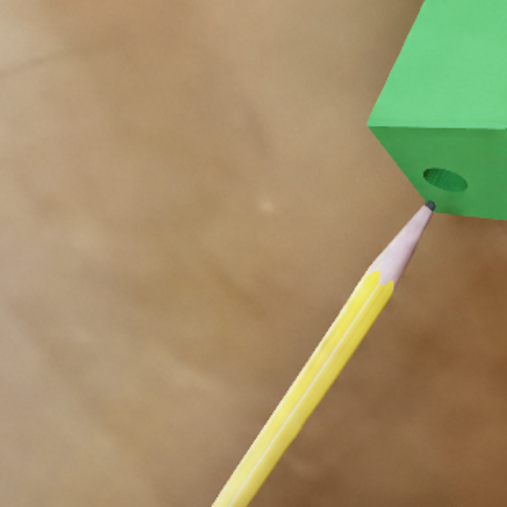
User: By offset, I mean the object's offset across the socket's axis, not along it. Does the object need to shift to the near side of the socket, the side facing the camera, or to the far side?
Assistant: near

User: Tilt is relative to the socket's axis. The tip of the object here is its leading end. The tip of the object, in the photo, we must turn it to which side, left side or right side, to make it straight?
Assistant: left

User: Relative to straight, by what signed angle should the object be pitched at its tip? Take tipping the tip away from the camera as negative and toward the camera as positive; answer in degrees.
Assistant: -18°

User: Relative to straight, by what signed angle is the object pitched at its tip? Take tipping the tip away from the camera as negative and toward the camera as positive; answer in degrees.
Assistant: +18°
